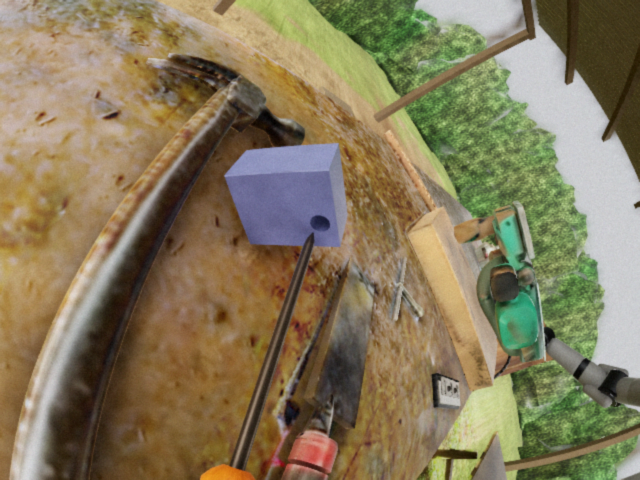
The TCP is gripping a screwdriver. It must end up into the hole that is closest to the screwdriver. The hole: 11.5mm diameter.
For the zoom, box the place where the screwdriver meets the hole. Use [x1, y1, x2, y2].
[260, 200, 360, 300]
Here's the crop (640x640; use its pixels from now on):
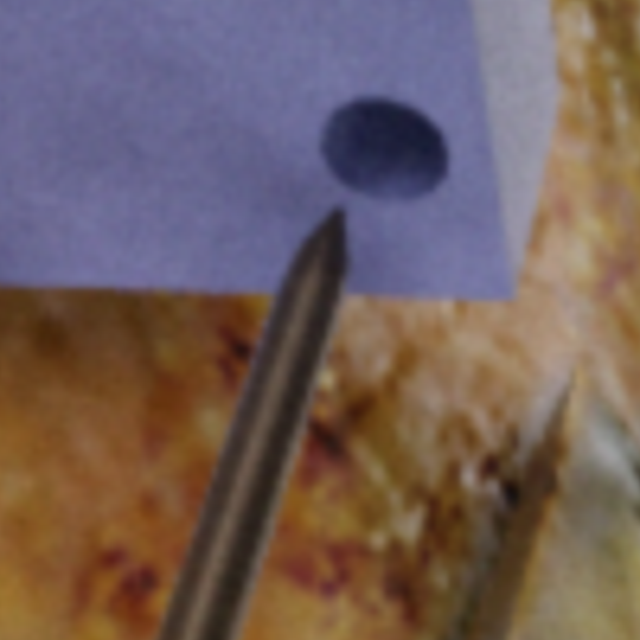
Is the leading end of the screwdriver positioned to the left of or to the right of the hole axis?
left
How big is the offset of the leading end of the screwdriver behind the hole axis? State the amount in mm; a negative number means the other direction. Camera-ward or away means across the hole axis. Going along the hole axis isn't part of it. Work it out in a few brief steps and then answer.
Leading end at (339, 210), hole at (384, 151)
Gap along the axis ≈ 0.7 mm
Pushed straight in, it lands at (340, 205)
Its miss has a component of 65.0 px away from the viewer
Scale that way ≈ 8.45 px/mm
Offset = 65.0 / 8.45 = 7.7 mm
Answer: +7.7
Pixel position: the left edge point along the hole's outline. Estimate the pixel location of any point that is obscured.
(320, 130)
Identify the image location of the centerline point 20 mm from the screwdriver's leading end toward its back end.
(286, 370)
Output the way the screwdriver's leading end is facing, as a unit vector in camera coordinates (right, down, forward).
[0.20, -0.67, 0.72]
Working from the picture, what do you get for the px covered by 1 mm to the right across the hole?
11.6
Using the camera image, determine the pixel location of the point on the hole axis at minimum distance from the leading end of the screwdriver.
(382, 156)
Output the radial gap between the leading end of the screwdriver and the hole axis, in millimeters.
8.0
